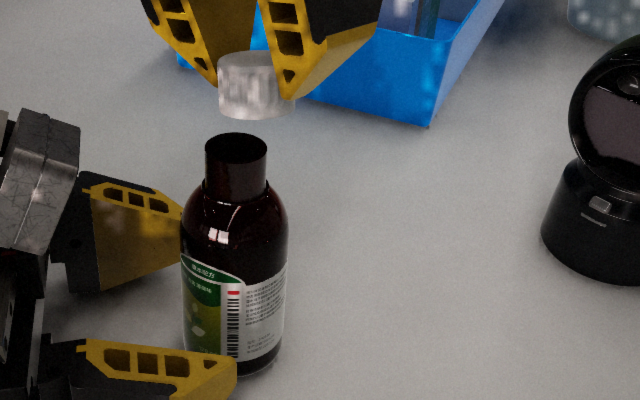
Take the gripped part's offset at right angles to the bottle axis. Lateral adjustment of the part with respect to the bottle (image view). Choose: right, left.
Left
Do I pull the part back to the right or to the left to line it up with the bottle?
left
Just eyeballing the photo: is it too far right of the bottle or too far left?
It's too far right.
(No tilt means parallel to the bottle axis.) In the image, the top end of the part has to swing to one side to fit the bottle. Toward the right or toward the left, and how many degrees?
Toward the right, 4°
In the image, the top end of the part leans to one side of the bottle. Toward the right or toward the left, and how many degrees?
Toward the left, 4°
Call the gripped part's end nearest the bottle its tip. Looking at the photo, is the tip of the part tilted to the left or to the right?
To the right.
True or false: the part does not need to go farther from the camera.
False
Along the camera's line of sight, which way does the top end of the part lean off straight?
Away from the camera
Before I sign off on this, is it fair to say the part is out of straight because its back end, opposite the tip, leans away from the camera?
Yes
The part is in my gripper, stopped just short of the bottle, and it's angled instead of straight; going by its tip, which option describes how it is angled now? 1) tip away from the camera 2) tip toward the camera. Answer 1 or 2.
2
